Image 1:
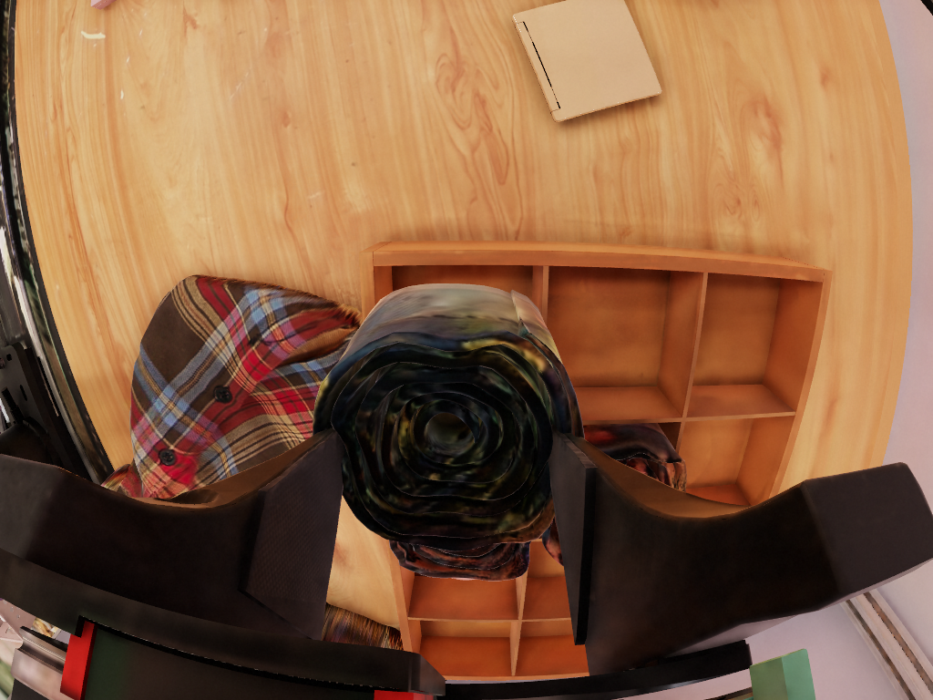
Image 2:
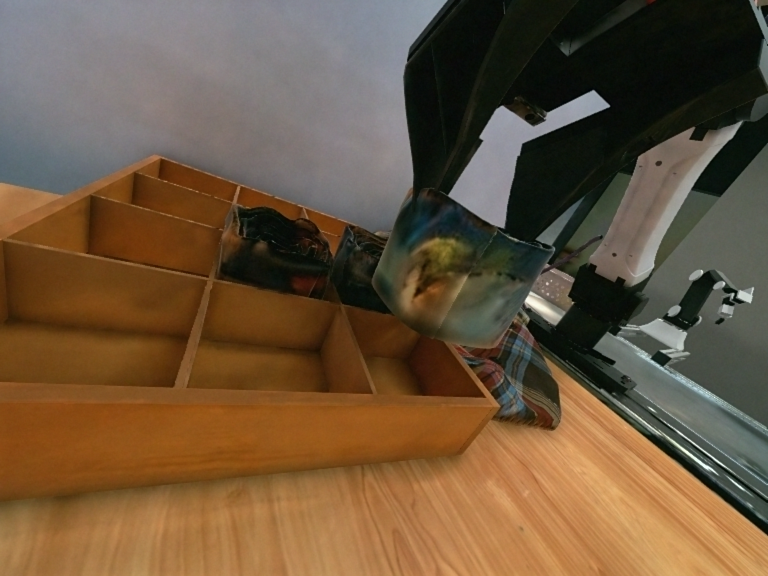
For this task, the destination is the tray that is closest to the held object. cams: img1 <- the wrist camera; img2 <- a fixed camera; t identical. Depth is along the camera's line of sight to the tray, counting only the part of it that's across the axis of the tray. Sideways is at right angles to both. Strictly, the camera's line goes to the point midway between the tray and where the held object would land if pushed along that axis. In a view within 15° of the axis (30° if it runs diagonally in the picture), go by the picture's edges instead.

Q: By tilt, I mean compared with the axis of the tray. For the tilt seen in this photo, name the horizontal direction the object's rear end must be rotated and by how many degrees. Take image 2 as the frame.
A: Right, 3°
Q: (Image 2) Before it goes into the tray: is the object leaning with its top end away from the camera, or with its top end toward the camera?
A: away
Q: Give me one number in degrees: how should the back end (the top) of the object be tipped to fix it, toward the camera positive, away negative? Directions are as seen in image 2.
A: +2°
